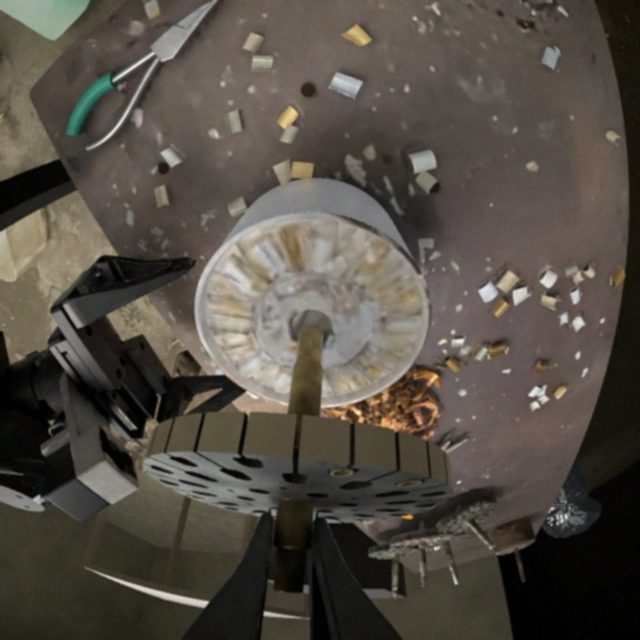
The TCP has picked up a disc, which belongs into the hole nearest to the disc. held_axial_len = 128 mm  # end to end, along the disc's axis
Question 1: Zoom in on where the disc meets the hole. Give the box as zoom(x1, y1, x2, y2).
zoom(240, 290, 370, 420)
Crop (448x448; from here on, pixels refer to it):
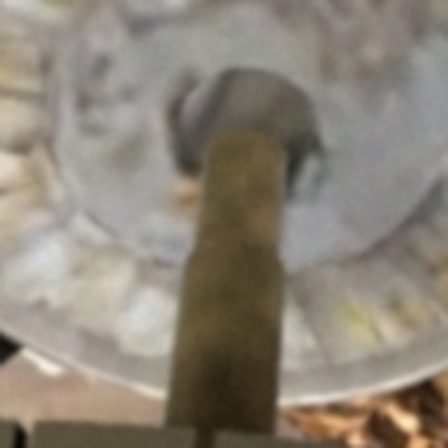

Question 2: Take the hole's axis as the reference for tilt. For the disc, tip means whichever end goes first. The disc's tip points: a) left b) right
b

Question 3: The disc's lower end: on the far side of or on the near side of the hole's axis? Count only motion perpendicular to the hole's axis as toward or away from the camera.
far side

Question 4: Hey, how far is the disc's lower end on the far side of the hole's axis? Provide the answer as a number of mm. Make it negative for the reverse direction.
3

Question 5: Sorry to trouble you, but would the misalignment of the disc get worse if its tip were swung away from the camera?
No

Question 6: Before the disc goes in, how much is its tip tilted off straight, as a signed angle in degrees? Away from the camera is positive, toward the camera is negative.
-13°

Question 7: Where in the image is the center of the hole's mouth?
(247, 135)

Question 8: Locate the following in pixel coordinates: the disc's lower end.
(245, 156)

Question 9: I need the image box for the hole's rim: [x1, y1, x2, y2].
[169, 69, 326, 195]

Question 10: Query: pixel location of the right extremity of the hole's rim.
(326, 139)

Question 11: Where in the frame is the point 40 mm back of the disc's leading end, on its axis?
(224, 378)

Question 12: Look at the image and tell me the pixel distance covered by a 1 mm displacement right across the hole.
6.3

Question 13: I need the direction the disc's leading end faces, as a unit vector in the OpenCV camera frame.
[0.06, -0.74, 0.67]

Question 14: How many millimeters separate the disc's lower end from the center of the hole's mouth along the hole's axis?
2 mm

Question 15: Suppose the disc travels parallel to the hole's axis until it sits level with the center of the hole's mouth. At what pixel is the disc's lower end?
(246, 148)
